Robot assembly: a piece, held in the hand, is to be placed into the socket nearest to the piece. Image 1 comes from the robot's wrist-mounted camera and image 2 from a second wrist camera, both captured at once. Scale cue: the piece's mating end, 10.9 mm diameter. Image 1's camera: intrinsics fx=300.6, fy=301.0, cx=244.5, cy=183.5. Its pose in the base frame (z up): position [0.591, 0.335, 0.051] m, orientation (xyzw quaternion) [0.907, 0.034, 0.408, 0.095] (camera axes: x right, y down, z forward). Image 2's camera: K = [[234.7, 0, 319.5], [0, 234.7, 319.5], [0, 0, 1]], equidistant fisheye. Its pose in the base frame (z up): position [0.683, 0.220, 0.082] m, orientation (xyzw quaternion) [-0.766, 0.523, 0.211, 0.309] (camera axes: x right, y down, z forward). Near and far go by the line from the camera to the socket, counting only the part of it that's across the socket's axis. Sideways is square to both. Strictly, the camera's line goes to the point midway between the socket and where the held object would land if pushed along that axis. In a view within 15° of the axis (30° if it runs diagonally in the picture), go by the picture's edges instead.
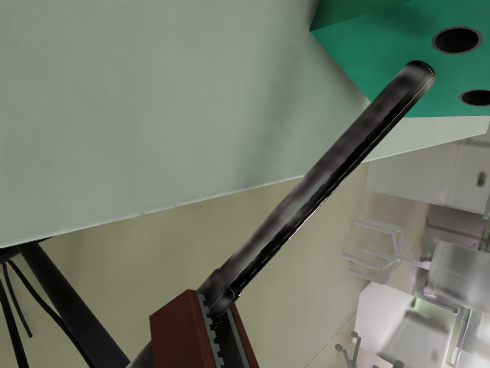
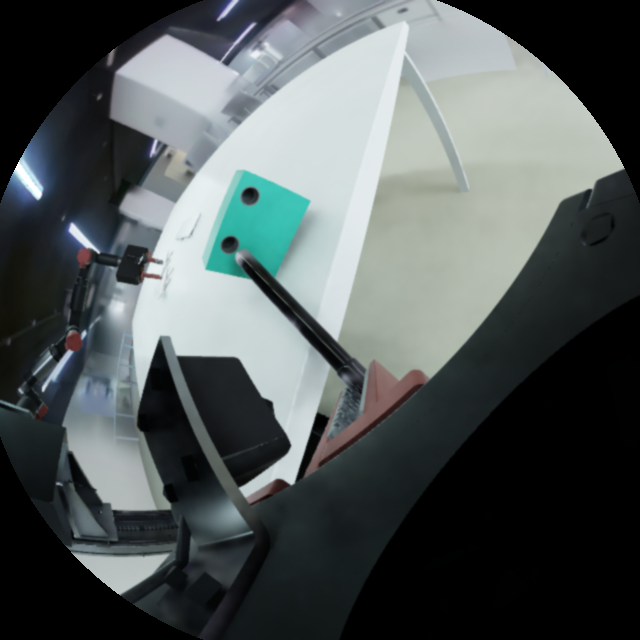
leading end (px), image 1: (423, 69)
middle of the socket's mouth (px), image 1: (455, 41)
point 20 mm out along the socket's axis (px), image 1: (438, 97)
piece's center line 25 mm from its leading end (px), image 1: (370, 128)
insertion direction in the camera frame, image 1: [0.35, -0.93, 0.10]
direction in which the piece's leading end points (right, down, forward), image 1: [0.66, -0.74, -0.09]
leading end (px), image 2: (240, 254)
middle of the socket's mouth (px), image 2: (229, 244)
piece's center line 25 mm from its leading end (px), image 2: (261, 277)
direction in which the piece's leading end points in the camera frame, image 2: [-0.67, -0.68, 0.29]
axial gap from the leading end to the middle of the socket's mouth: 10.6 mm
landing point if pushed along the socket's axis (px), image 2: (236, 249)
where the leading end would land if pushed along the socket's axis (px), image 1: (432, 41)
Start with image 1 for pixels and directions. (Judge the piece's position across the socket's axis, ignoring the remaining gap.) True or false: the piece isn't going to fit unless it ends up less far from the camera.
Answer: True
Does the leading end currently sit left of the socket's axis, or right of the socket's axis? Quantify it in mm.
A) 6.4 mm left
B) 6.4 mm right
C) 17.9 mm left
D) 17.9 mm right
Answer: A
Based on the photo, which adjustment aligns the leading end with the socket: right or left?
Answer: right
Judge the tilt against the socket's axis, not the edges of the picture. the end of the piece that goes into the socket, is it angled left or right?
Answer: right
